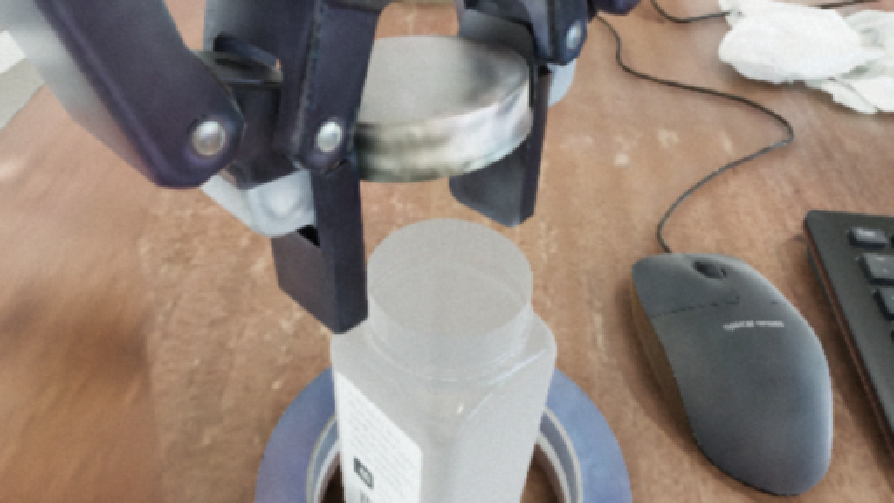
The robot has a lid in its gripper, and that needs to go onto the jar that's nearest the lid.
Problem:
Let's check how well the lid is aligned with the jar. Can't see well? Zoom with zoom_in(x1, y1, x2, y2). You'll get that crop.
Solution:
zoom_in(180, 0, 620, 440)
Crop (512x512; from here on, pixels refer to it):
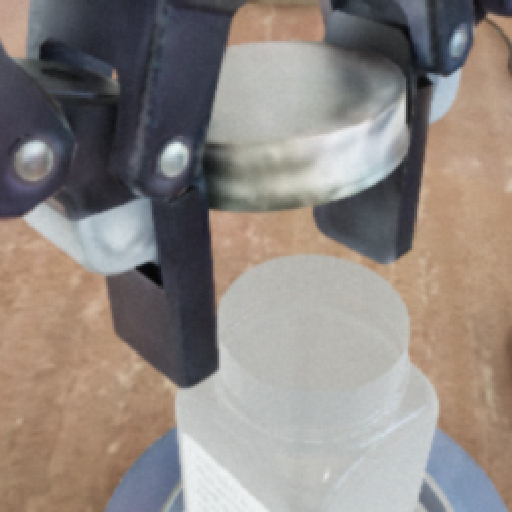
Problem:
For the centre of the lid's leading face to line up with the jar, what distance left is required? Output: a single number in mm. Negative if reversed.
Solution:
-9
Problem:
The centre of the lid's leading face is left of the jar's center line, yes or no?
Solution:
yes
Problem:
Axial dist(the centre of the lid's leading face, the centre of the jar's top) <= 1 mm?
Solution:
no
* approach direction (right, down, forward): [-0.05, 0.74, 0.67]
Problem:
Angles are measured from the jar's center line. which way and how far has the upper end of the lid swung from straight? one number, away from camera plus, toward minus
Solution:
+7°
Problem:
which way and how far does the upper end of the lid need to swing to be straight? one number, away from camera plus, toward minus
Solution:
-7°
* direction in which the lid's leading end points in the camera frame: [0.06, 0.81, 0.58]
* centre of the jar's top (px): (314, 316)
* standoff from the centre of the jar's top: 32 mm
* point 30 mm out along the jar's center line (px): (324, 184)
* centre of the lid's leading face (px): (272, 146)
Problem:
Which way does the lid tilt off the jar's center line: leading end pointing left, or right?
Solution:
right
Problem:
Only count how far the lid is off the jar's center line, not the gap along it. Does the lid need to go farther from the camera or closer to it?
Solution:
Closer to the camera, by 7 mm.
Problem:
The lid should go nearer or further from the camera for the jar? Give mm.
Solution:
Nearer, 7 mm.
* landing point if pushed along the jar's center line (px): (269, 289)
